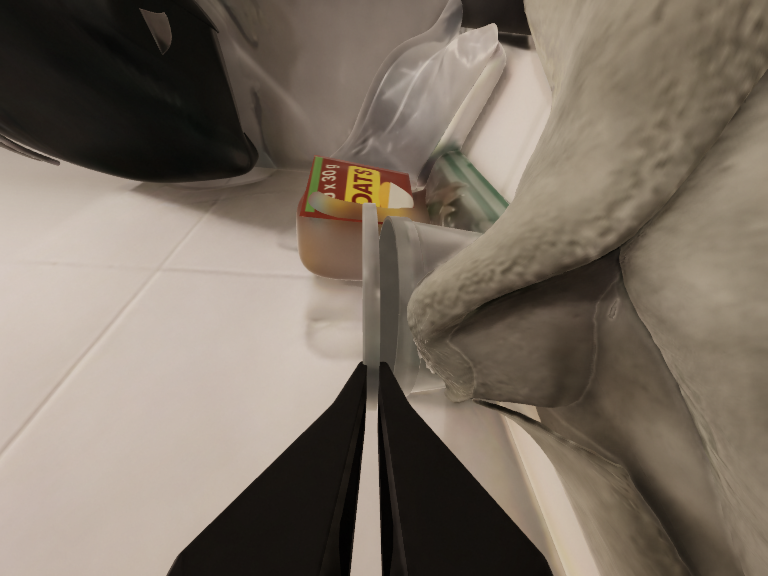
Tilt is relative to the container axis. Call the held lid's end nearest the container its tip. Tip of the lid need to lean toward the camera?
No

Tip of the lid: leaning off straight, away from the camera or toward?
Toward
